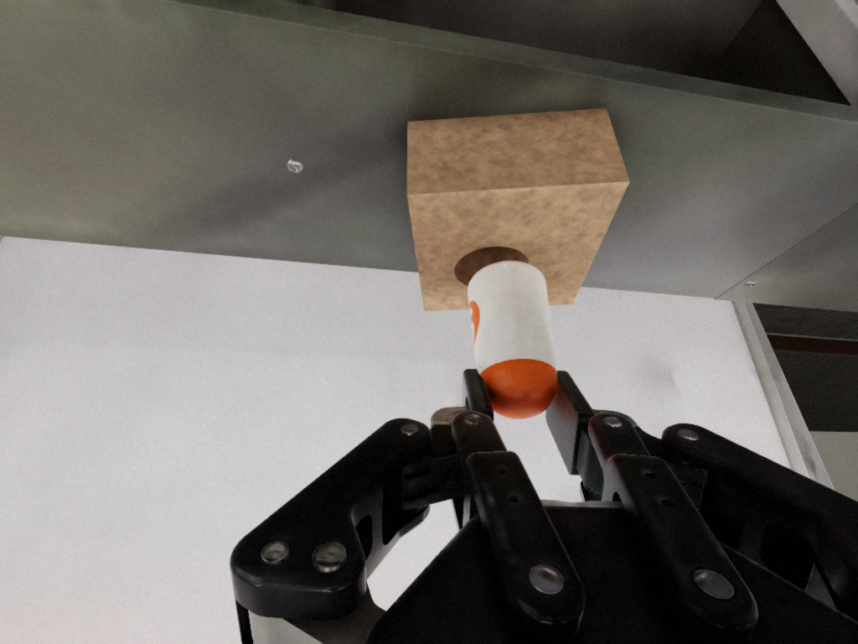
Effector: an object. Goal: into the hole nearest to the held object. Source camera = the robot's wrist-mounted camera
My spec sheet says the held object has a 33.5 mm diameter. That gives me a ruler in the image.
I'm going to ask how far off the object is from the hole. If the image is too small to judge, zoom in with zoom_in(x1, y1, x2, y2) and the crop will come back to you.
zoom_in(420, 190, 700, 470)
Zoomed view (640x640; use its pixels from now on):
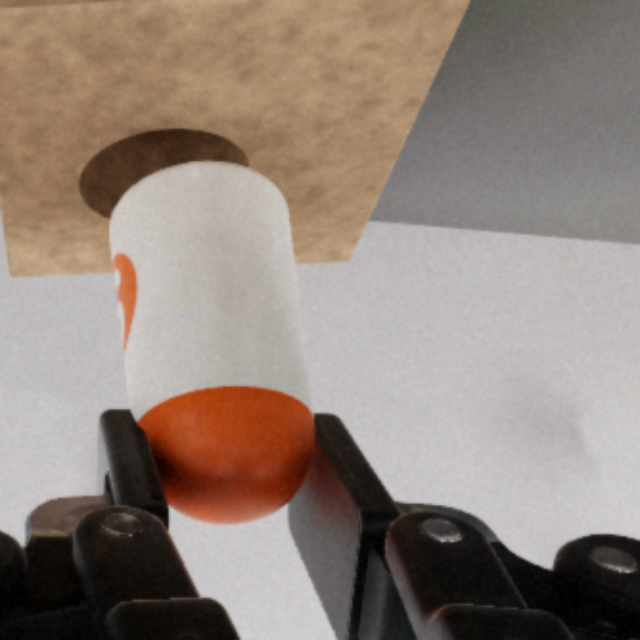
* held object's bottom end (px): [196, 215]
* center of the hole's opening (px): [163, 181]
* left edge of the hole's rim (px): [79, 192]
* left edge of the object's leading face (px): [111, 226]
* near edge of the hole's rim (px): [157, 130]
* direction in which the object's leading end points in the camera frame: [0.01, -0.81, 0.59]
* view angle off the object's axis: 50°
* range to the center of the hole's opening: 20.4 cm
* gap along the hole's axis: 13 mm
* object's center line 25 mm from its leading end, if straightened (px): [210, 334]
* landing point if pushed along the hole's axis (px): [189, 161]
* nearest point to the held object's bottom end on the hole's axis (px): [169, 234]

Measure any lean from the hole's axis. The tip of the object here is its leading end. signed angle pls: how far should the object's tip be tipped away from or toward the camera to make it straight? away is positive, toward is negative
-9°

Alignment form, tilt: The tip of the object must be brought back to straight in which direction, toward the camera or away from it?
The tip must be brought back 9° toward the camera.

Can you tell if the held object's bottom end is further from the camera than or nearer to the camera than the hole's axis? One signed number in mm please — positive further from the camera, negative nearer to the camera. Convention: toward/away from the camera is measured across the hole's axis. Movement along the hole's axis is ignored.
-6

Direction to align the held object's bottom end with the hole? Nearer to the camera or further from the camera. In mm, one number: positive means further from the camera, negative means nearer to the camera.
6
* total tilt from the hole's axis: 9°
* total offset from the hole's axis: 8 mm
